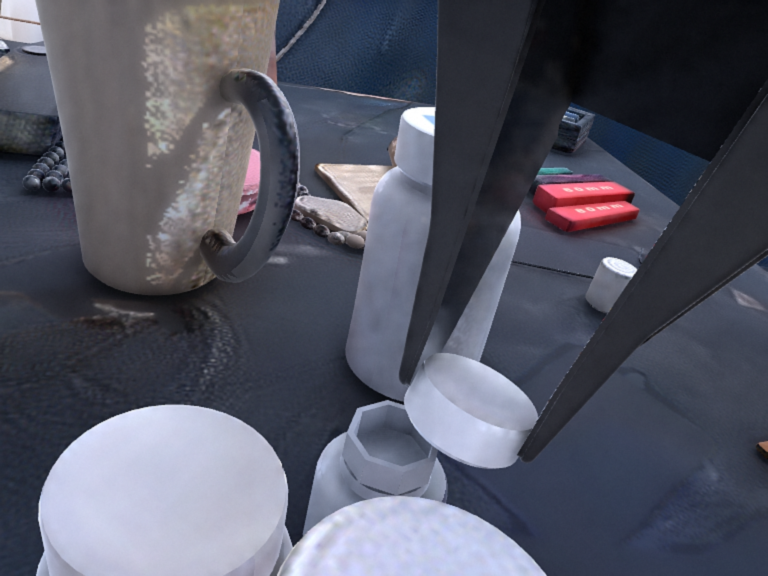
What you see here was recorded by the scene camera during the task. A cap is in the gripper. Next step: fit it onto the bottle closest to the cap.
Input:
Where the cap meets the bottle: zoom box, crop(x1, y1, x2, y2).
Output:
crop(260, 216, 620, 576)
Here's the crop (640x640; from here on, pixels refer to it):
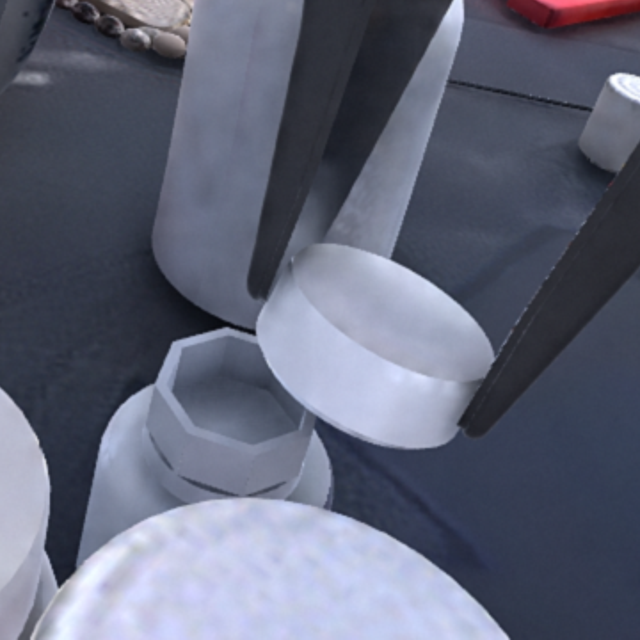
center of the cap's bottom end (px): [352, 378]

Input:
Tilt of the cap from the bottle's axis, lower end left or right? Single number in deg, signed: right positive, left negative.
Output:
-10

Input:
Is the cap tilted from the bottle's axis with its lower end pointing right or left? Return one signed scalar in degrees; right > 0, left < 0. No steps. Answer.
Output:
-10
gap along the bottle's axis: 8 mm
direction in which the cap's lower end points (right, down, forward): [-0.39, 0.86, 0.33]
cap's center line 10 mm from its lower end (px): [389, 312]
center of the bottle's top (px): [239, 386]

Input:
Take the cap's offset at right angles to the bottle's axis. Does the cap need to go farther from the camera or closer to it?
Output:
Farther from the camera, by 1 mm.

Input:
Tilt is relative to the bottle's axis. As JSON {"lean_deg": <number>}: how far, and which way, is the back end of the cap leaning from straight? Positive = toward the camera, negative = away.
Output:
{"lean_deg": -12}

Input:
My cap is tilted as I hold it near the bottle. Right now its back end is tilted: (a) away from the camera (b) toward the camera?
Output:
a
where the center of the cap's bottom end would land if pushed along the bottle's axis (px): [336, 425]
